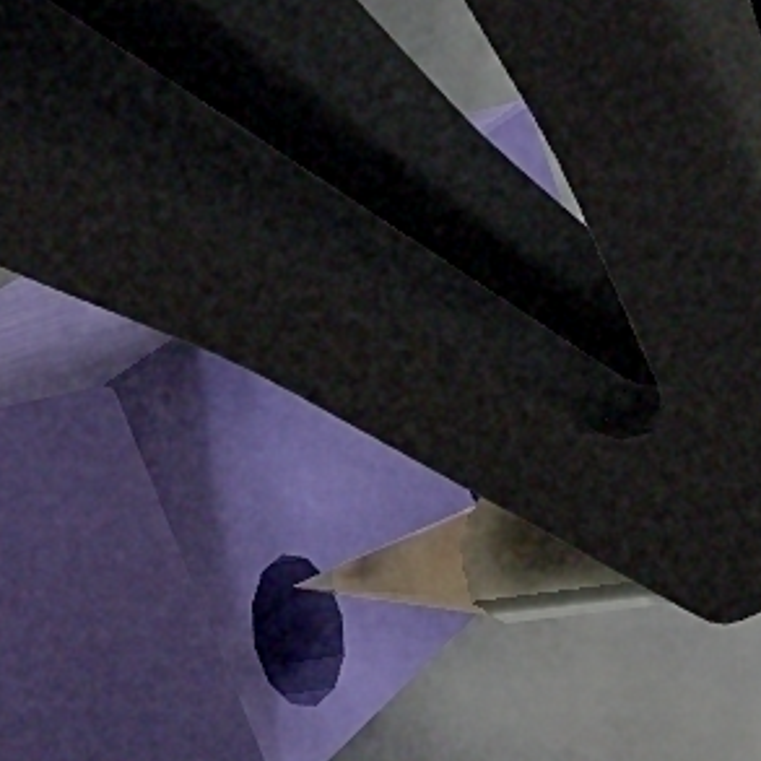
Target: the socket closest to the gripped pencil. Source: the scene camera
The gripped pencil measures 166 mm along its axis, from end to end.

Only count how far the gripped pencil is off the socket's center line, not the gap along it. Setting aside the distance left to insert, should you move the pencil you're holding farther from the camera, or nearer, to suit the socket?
Farther
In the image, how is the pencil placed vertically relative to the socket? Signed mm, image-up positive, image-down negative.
+3 mm
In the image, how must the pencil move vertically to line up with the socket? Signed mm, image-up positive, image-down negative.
-3 mm
